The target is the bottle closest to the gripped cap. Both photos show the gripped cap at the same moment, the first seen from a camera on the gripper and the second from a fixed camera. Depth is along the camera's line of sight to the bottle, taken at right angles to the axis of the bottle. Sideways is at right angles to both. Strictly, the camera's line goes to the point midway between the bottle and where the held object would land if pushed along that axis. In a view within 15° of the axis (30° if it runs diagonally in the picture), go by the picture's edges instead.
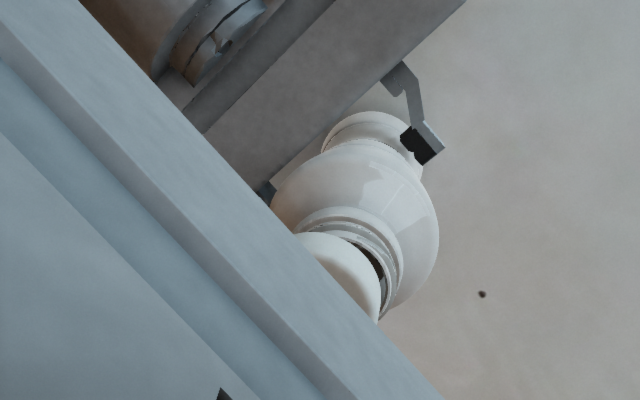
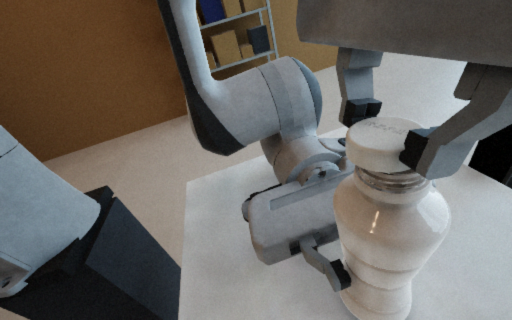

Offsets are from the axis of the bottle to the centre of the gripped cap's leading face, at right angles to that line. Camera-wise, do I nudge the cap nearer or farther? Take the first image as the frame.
nearer
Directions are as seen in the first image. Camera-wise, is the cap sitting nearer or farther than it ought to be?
farther
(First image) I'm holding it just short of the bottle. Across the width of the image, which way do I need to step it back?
To the right.
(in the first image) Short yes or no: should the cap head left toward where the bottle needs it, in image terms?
No
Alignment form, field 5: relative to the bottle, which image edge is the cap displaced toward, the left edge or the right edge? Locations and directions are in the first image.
Left edge
